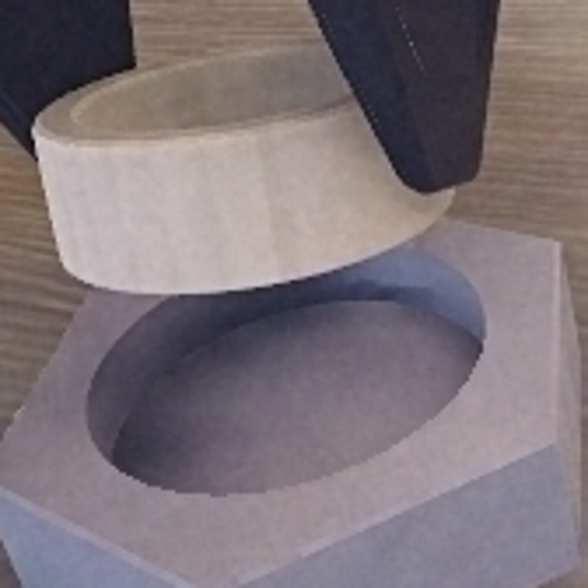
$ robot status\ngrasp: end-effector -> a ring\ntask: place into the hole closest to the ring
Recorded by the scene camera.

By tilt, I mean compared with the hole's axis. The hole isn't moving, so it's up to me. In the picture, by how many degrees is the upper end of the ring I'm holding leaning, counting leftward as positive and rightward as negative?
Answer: -6.2°
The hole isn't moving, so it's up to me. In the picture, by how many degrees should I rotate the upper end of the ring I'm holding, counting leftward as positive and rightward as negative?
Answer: 6.2°
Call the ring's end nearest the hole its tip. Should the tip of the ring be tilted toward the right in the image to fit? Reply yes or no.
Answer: yes
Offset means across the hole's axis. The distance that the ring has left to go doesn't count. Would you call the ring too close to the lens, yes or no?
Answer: No
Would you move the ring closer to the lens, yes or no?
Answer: Yes
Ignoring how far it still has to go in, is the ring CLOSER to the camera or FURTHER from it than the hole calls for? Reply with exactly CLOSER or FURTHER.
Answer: FURTHER
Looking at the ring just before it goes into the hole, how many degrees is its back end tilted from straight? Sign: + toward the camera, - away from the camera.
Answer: -9.1°
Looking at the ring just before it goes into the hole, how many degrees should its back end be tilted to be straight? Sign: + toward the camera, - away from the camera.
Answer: +9.1°
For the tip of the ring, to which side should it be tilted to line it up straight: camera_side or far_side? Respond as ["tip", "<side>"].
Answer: ["tip", "far_side"]
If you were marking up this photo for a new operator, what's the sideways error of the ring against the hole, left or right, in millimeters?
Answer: Right, 2 mm
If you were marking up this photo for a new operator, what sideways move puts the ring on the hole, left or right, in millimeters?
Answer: Left, 2 mm
